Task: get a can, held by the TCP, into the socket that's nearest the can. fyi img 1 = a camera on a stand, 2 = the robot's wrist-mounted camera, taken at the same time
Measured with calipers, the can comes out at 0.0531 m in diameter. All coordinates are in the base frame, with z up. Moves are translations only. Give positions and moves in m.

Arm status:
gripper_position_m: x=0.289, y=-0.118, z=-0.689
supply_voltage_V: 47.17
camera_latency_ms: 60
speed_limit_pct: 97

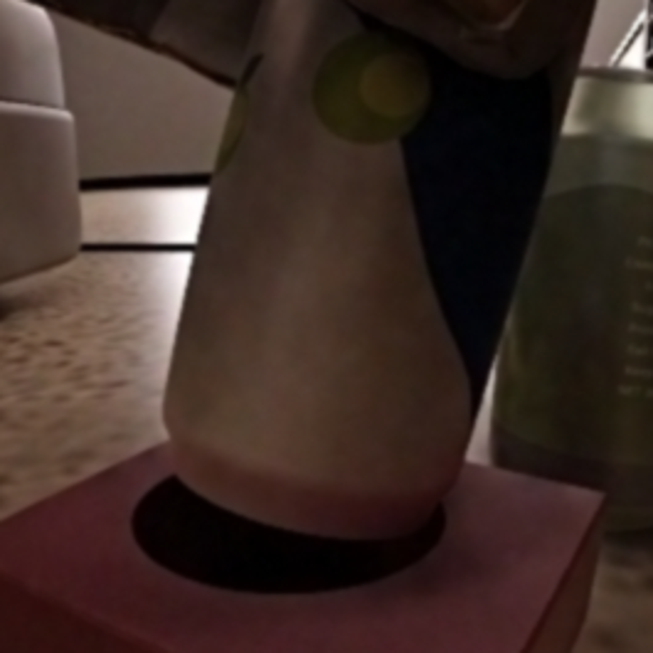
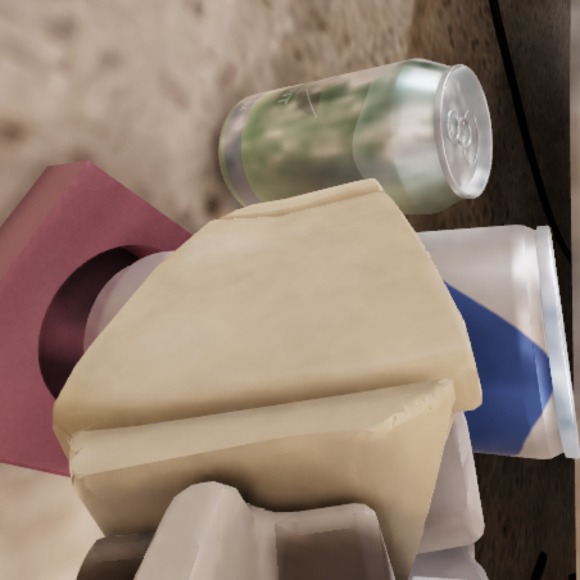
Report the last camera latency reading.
60 ms
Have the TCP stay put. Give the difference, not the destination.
x=0.000, y=0.000, z=0.000
